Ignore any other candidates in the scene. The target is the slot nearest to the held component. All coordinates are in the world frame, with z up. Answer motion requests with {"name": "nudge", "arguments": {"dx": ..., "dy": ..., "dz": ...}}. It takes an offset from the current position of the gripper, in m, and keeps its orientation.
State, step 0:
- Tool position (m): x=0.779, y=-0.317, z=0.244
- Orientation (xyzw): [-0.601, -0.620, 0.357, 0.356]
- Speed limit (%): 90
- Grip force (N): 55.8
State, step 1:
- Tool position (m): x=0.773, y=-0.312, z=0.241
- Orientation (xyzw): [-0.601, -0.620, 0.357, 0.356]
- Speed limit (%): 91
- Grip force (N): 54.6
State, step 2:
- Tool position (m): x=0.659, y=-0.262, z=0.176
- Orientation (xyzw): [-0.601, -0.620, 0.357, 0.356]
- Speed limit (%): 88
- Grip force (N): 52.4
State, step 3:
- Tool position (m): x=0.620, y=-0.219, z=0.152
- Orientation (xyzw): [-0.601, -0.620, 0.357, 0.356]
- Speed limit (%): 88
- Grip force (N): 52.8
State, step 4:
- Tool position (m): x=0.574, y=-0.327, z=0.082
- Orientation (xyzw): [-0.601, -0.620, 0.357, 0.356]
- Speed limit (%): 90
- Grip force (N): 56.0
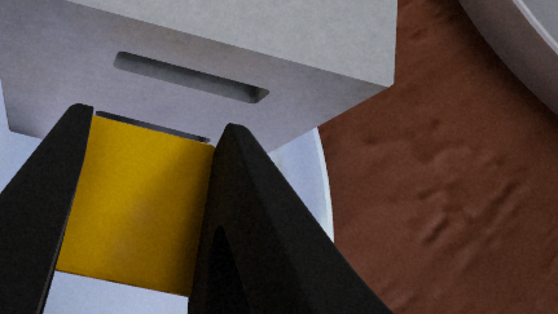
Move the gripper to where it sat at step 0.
{"name": "nudge", "arguments": {"dx": 0.205, "dy": 0.010, "dz": 0.162}}
